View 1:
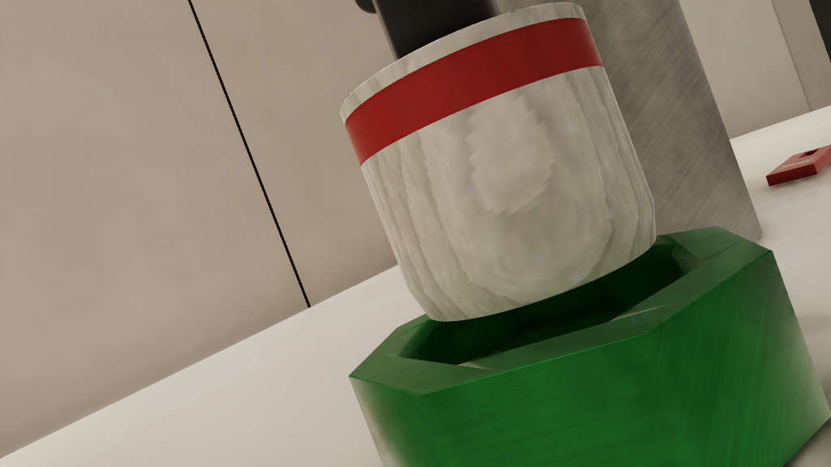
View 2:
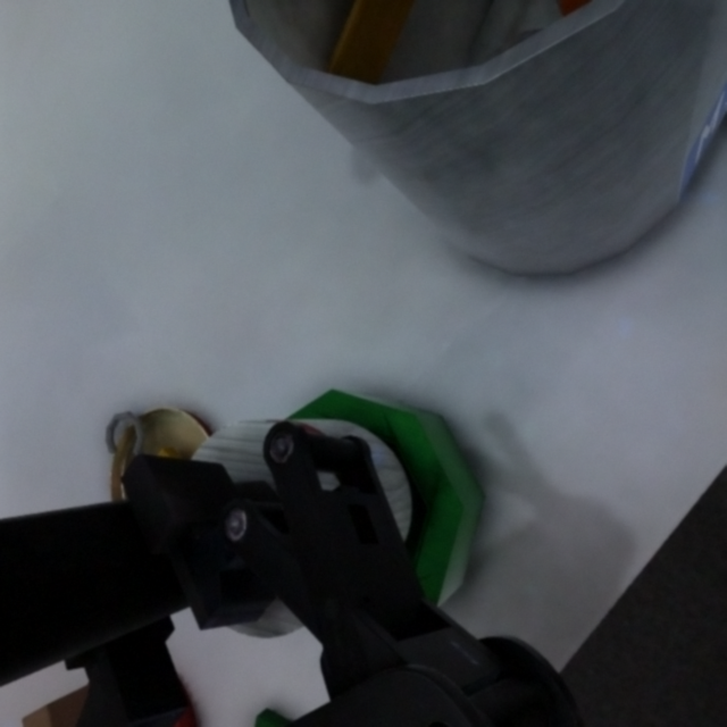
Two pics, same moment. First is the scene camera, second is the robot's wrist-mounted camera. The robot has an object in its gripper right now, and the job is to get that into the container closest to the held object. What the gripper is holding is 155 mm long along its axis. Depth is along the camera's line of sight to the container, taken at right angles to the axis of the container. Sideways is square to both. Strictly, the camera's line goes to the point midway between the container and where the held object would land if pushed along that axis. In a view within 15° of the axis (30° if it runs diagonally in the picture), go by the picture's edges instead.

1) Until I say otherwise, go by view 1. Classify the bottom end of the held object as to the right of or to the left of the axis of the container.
right
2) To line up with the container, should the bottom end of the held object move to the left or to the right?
left
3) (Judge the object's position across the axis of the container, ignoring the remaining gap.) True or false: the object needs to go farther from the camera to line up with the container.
False
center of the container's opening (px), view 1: x=538, y=297
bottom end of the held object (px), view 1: x=536, y=275
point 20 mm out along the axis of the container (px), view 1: x=503, y=205
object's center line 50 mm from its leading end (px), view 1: x=451, y=50
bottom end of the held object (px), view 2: x=341, y=501
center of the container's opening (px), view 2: x=341, y=512
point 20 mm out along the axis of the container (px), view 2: x=309, y=522
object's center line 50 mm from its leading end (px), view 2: x=241, y=529
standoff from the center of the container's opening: 3.7 mm
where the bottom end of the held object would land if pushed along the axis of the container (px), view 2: x=346, y=499
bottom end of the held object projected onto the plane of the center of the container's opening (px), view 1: x=542, y=291
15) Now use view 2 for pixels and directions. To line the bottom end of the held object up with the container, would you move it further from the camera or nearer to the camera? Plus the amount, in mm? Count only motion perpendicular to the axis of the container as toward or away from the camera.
further, 3.2 mm
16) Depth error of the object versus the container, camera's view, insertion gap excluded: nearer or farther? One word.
nearer
